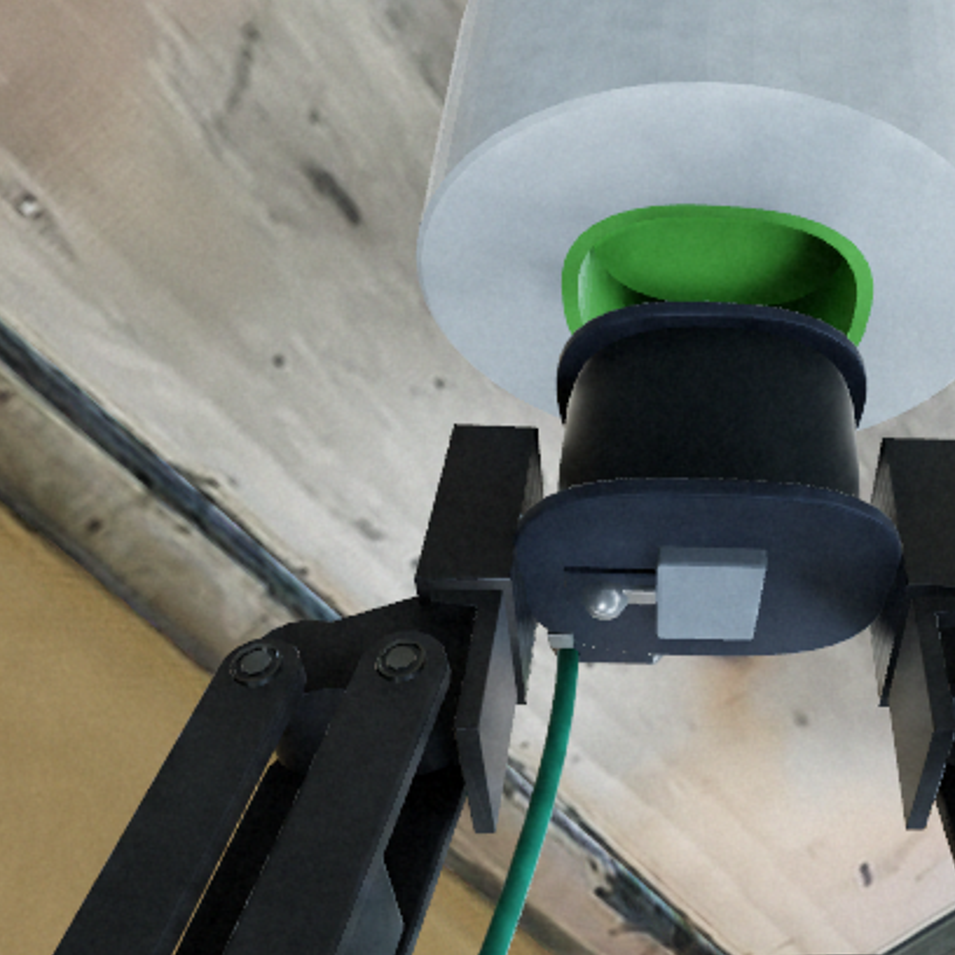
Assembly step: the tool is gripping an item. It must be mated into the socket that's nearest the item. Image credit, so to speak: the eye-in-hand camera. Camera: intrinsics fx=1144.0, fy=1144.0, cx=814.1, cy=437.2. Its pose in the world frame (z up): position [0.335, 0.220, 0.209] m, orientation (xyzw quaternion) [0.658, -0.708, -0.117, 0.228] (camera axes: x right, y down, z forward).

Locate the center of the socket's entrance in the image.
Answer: (717, 309)

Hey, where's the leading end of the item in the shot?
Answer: (712, 395)

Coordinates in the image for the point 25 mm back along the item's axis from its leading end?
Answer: (706, 622)

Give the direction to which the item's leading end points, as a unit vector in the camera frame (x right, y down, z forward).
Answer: [-0.03, -0.85, 0.53]

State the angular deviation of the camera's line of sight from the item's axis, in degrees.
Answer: 56

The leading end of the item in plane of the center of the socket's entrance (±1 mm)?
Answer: No

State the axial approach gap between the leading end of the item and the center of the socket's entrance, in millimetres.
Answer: 19

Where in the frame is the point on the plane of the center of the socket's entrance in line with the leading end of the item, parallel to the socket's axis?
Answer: (717, 252)

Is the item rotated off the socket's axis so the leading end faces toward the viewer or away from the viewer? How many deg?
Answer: 2° away

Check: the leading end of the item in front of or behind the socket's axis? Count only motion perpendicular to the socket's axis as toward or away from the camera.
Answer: In front

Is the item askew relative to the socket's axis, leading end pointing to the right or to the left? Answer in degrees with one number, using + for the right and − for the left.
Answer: 0

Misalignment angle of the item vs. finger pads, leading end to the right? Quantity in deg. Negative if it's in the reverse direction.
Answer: 0

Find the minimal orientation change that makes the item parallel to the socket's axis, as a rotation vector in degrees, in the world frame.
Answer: [0, -2, 0]
